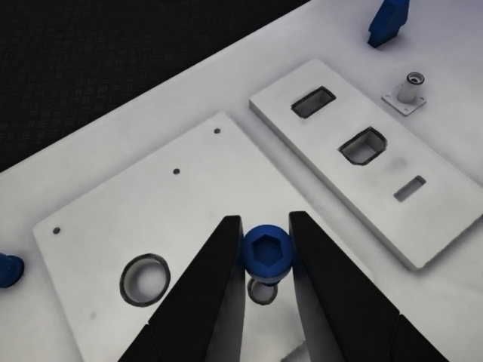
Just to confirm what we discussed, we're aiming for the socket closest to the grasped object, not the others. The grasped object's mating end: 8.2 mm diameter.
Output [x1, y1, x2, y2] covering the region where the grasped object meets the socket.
[220, 230, 320, 330]
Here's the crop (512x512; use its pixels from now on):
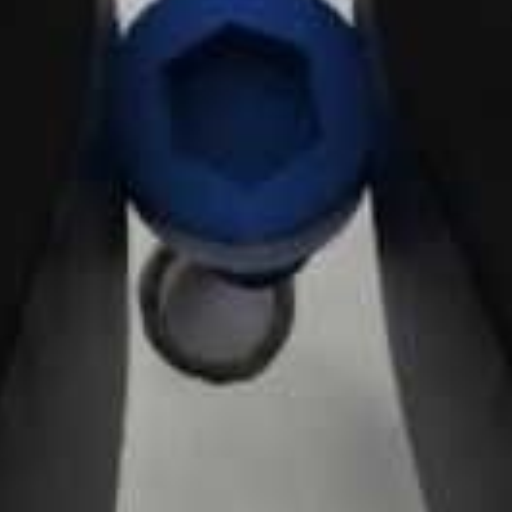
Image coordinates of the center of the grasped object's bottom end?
(252, 219)
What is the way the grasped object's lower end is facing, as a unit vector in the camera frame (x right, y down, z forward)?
[0.10, 0.46, 0.88]
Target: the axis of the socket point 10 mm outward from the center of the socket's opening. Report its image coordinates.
(213, 278)
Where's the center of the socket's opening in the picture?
(215, 298)
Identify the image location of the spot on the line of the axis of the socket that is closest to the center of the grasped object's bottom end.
(206, 224)
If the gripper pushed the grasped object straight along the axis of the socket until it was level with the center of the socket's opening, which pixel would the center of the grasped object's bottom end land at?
(251, 294)
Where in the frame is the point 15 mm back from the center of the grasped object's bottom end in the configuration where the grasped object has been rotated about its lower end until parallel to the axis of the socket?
(252, 165)
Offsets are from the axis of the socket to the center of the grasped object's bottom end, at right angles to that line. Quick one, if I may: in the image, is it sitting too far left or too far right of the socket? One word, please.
right
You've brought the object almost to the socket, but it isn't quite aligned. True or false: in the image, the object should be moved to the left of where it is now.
True
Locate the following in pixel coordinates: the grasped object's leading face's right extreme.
(320, 218)
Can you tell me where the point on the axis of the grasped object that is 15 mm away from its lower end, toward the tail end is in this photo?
(246, 164)
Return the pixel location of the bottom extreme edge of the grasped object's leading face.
(255, 290)
